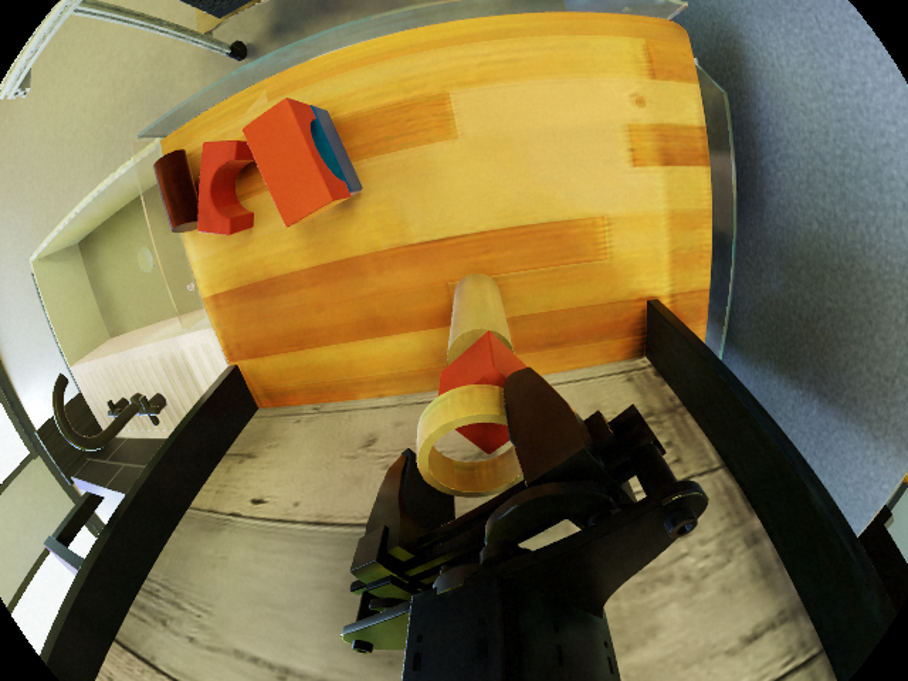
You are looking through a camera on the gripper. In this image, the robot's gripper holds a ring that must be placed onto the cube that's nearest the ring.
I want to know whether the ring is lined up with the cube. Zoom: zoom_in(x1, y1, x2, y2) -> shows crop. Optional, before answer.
zoom_in(330, 230, 610, 510)
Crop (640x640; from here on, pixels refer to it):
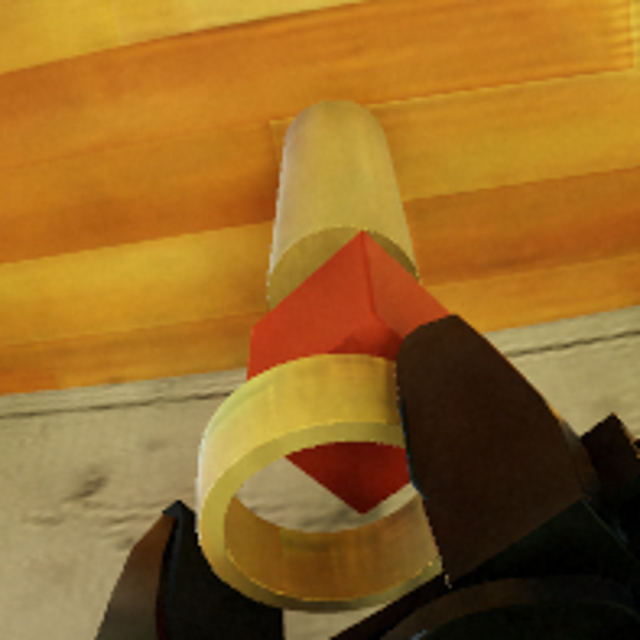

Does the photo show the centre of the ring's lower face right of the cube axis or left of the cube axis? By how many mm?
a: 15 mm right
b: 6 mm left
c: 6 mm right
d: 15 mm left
b

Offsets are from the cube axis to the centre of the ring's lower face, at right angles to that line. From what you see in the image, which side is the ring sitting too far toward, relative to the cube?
The left

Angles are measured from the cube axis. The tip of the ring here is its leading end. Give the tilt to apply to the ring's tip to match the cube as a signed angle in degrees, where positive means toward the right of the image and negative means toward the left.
+5°

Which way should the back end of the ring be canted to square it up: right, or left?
It should be canted left.

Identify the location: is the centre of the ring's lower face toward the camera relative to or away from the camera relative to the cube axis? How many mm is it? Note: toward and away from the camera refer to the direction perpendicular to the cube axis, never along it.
Away, 2 mm

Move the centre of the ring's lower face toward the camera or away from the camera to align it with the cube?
Toward

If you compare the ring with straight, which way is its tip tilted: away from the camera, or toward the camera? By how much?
Toward the camera, 3 degrees

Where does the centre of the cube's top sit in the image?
x=368, y=425

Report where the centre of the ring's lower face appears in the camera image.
x=331, y=459

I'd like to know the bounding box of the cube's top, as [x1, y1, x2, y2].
[237, 312, 496, 519]

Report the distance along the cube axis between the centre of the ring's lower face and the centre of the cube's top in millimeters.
6 mm

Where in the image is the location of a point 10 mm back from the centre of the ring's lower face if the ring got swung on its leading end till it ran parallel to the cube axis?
x=332, y=503

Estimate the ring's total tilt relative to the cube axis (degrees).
6 deg
